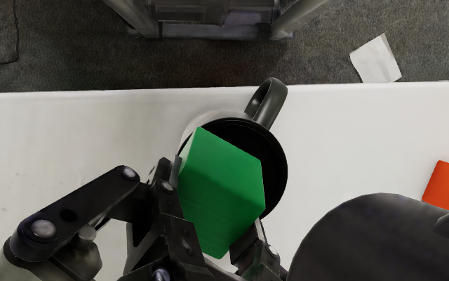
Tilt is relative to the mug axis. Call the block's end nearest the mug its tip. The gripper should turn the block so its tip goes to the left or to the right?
So the tip goes to the left.
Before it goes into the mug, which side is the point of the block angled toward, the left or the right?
It's angled toward the right.
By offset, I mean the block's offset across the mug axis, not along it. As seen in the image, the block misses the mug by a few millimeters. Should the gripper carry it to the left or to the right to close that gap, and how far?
To the right, 12.8 mm
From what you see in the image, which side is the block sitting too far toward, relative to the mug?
The left
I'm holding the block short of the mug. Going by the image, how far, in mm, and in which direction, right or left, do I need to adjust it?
12.8 mm, right
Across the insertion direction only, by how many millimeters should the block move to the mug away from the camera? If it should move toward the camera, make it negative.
+12.1 mm
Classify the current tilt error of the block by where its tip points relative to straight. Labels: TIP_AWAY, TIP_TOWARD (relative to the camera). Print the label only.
TIP_TOWARD
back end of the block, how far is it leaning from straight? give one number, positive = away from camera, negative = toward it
+16°
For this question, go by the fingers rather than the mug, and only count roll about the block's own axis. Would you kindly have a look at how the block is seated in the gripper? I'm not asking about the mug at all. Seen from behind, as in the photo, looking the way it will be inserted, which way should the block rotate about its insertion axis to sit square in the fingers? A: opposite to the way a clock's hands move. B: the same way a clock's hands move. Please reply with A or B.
B
